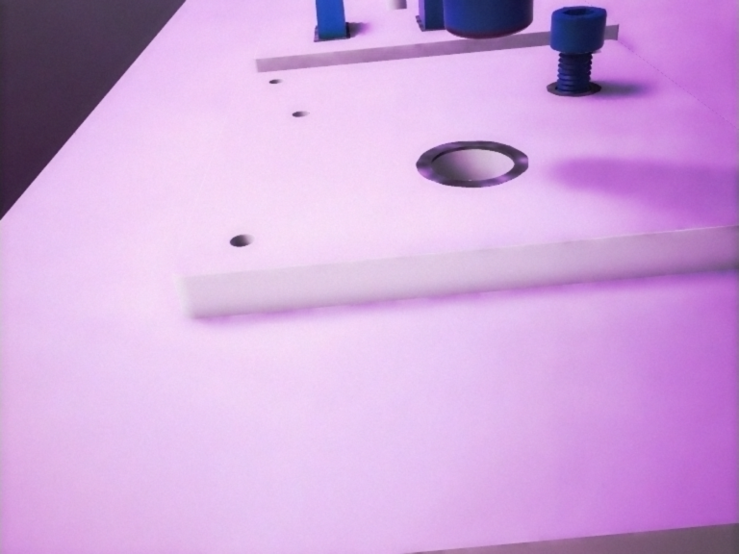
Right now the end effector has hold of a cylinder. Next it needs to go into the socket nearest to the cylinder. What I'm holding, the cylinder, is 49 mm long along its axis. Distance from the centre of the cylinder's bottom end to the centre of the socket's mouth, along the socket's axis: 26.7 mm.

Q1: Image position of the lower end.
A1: (488, 24)
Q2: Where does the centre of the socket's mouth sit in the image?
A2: (472, 162)
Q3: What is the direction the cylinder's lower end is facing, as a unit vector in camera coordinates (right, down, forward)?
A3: [0.12, 0.79, 0.60]
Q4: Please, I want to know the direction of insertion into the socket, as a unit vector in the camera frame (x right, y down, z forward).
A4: [0.08, 0.83, 0.55]
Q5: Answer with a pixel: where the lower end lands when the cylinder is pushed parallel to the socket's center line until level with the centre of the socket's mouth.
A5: (486, 162)
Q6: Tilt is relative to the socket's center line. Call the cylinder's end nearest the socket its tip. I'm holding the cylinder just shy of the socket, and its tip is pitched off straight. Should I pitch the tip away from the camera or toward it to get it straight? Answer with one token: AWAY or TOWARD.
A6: TOWARD
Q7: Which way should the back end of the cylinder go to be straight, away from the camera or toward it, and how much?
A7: Away from the camera, 3.9 degrees.
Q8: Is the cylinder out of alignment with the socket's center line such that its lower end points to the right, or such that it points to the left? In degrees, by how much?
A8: right, 1.8°
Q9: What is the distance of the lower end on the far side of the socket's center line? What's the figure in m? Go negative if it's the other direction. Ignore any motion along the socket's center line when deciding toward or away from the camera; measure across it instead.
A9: 0.000
